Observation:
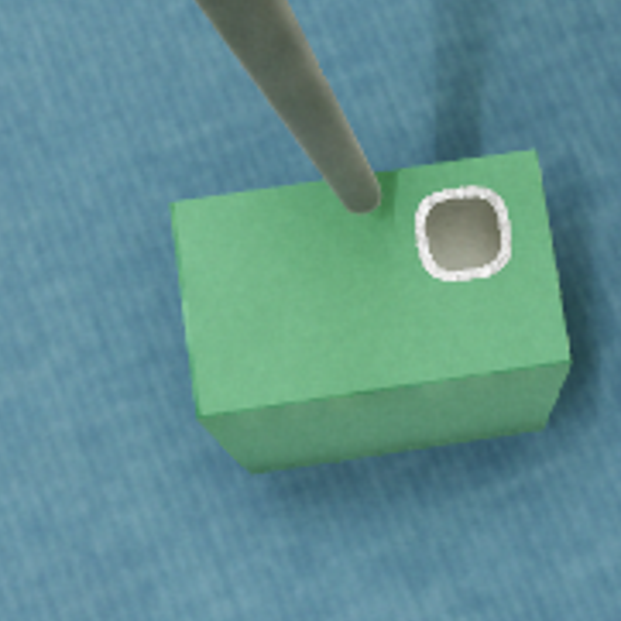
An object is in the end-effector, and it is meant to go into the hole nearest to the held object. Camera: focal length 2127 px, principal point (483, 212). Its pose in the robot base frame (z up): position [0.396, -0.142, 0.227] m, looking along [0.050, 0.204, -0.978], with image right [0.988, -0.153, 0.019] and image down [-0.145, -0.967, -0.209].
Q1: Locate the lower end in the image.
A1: (362, 197)
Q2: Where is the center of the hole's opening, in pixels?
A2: (463, 233)
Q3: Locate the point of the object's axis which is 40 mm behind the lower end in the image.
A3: (261, 29)
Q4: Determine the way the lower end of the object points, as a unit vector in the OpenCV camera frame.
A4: [0.11, 0.26, 0.96]
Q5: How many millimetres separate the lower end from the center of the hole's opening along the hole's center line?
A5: Unclear from nearly end-on: roughly 0 to 10 mm. A look from the side would settle it.
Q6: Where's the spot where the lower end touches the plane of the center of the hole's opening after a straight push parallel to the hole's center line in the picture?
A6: (364, 209)
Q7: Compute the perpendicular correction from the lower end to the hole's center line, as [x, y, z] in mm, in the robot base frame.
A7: [7.9, -3.3, 0.0]
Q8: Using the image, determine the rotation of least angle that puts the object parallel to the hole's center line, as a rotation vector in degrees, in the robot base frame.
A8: [4, 7, 0]
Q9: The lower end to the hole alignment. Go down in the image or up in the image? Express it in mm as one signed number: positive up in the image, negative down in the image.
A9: -2
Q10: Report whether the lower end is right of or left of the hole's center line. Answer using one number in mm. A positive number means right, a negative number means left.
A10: -8
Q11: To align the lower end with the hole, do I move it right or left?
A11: right
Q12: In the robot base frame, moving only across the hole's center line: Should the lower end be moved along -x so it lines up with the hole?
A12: no
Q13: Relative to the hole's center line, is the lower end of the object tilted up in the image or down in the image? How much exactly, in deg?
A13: down, 3°
